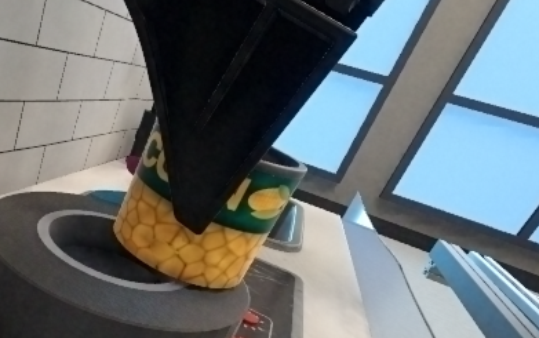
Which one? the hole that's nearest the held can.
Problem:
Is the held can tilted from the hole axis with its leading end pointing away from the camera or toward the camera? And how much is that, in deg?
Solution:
1 degree away
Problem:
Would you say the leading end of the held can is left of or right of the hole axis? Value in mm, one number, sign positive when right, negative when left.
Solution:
26.9
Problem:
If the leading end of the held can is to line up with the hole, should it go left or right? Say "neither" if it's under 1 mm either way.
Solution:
Left
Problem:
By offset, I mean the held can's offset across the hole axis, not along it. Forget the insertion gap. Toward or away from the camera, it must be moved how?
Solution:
Toward the camera
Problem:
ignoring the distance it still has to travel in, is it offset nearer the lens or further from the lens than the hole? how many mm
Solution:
further from the lens, 12.8 mm
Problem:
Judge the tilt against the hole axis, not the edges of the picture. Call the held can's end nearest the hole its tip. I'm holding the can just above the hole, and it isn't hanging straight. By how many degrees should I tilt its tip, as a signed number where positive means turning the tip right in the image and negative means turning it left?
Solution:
3°
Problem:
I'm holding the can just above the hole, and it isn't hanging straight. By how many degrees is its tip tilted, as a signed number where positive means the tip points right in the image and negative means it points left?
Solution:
-3°
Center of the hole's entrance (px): (116, 245)
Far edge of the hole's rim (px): (128, 224)
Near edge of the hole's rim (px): (101, 272)
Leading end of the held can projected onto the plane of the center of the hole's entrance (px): (174, 255)
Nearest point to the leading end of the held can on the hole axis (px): (119, 238)
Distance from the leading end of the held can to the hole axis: 29.8 mm
